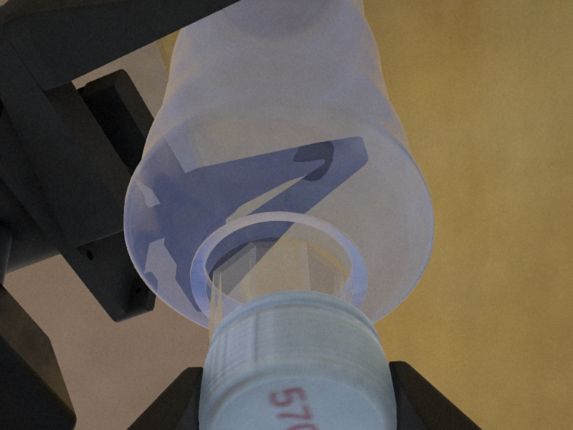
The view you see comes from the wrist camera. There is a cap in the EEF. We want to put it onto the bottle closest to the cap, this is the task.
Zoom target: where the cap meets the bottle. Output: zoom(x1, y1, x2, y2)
zoom(150, 160, 420, 430)
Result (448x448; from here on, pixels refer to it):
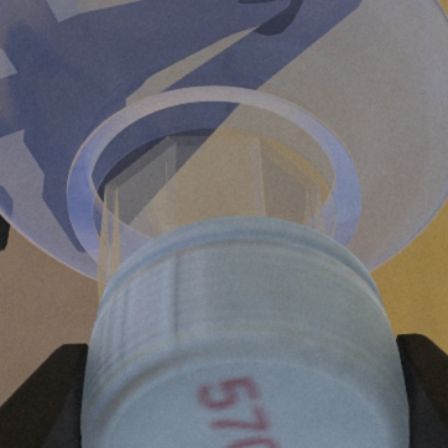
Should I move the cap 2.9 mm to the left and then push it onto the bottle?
No. Tilt the cap's back end 3.8° further from the camera, pivoting on its leading end. Then make that move, and slide it straight on.
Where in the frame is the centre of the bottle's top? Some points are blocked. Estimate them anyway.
x=213, y=307
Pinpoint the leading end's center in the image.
x=240, y=324
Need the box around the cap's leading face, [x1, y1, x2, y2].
[96, 212, 383, 420]
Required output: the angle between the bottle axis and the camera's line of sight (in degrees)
47.6°
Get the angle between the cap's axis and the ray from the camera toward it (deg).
44.7°
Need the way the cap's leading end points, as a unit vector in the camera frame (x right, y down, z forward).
[-0.02, -0.54, 0.84]
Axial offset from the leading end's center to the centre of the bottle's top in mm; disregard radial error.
1.9 mm
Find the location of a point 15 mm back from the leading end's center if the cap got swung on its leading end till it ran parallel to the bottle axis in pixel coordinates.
x=245, y=437
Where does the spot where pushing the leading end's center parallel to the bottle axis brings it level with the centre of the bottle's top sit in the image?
x=239, y=311
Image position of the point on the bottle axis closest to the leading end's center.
x=214, y=320
